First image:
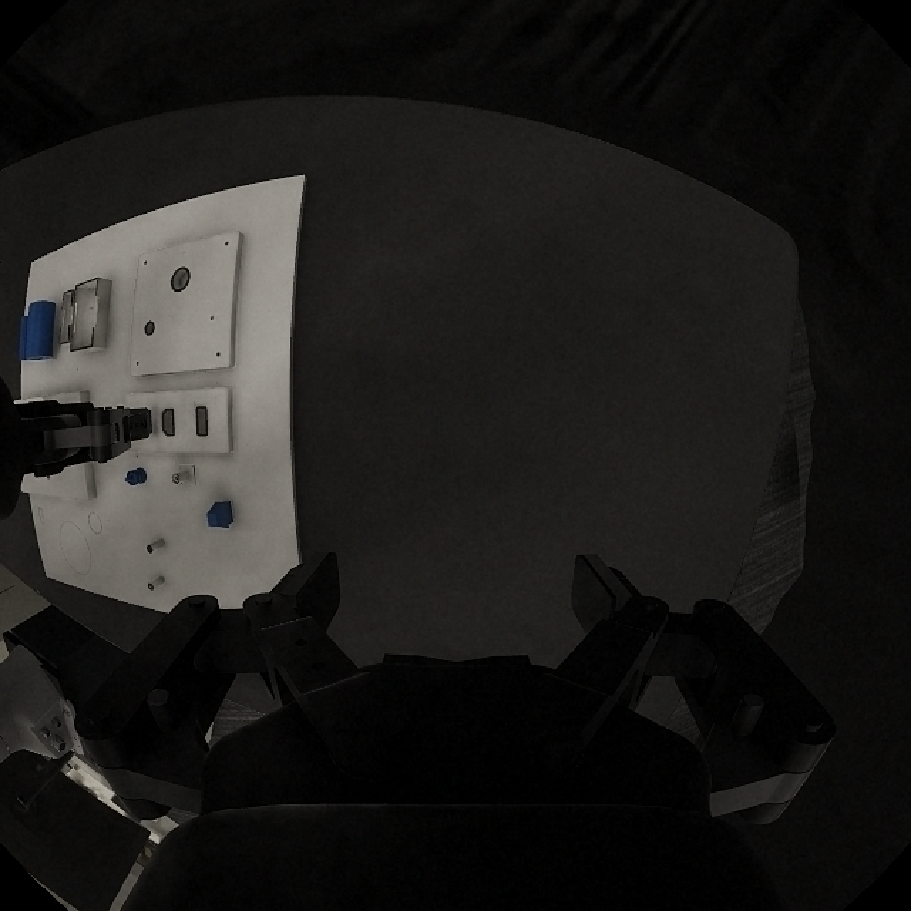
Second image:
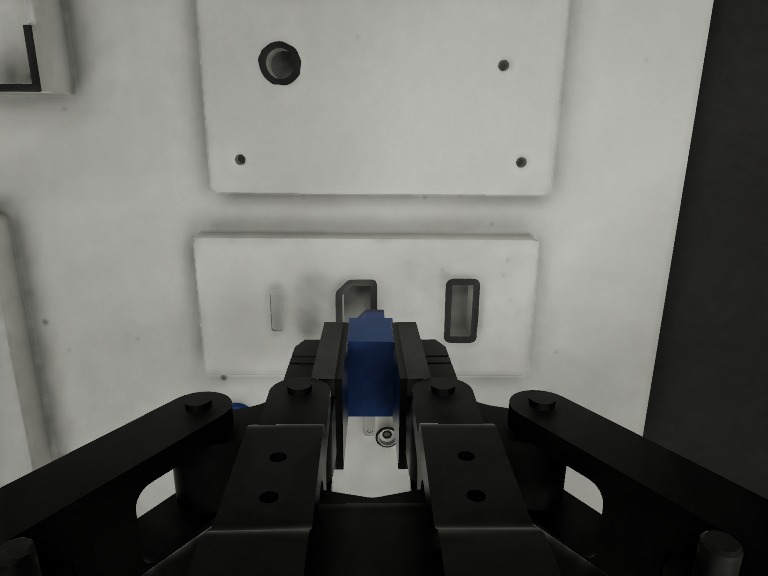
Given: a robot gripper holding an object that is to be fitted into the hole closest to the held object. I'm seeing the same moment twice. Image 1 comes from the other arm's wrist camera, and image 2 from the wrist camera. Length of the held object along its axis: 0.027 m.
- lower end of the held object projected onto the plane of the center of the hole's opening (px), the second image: x=370, y=303
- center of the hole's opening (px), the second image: x=356, y=311
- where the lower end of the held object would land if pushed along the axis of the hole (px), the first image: x=172, y=418
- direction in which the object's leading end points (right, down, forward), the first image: [0.00, -0.16, 0.99]
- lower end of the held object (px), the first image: x=148, y=421

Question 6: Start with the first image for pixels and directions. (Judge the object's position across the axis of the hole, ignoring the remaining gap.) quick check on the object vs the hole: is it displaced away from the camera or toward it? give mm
toward the camera, 5.1 mm

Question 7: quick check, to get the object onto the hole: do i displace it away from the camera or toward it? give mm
away from the camera, 5.1 mm
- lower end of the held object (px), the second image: x=370, y=337
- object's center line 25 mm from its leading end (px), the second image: x=370, y=376
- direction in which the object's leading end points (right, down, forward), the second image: [-0.02, -0.32, 0.95]
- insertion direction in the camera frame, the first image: [0.00, -0.14, 0.99]
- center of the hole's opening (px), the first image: x=168, y=422
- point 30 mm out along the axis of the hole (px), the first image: x=144, y=425
